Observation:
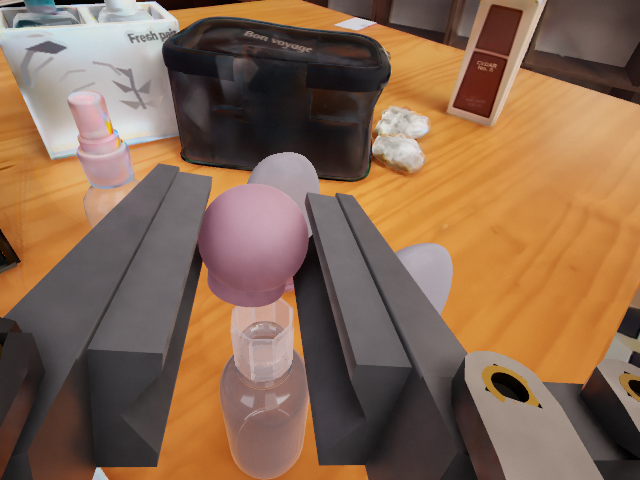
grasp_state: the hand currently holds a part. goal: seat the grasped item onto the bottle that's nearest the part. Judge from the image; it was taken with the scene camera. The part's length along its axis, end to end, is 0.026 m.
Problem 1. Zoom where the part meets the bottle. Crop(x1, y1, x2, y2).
crop(130, 150, 360, 380)
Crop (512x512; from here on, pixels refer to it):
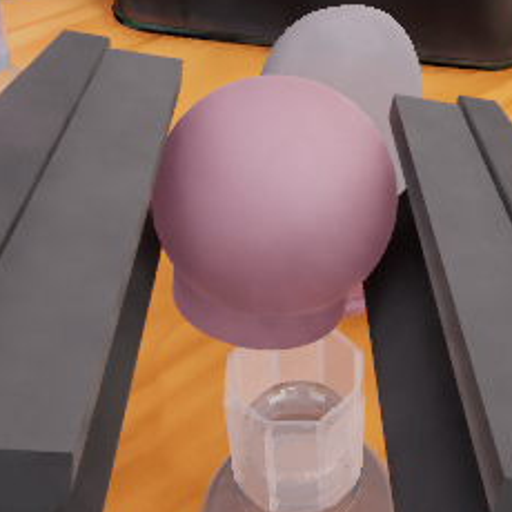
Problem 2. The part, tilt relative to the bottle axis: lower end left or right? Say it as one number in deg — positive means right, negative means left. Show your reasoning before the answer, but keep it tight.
Lower end at (260, 294)
20 mm back along its center line: (287, 137)
If it were straight, that would be at (249, 158)
The difference has a component of 38.9 px right
At about 10.25 px/mm, that's 38.9 / 10.25 = 3.8 mm
Its rear end leans asin(3.8 / 20) = 11° that way, so its lower end points left
=> -11
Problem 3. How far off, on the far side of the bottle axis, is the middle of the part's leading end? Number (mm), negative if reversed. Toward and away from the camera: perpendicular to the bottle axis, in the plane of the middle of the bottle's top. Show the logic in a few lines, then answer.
Lower end at (260, 294), bottle at (295, 370)
Gap along the axis ≈ 16.3 mm
Pushed straight on, it lands at (266, 380)
Its miss has a component of 8.2 px closer to the camera
Scale that way ≈ 6.52 px/mm
Offset = 8.2 / 6.52 = 1.3 mm
=> -1.3
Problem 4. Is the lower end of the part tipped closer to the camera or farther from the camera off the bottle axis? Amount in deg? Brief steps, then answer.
If it were straight, the part would be seen about 41° from end-on
It's seen about 53° from end-on
Its rear end leans 53 - 41 = 12° farther from the camera, so its lower end points closer to the camera
=> 12° closer
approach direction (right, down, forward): [-0.08, 0.74, 0.67]
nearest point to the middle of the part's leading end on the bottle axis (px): (292, 284)
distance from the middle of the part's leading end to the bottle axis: 3.8 mm
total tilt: 16°
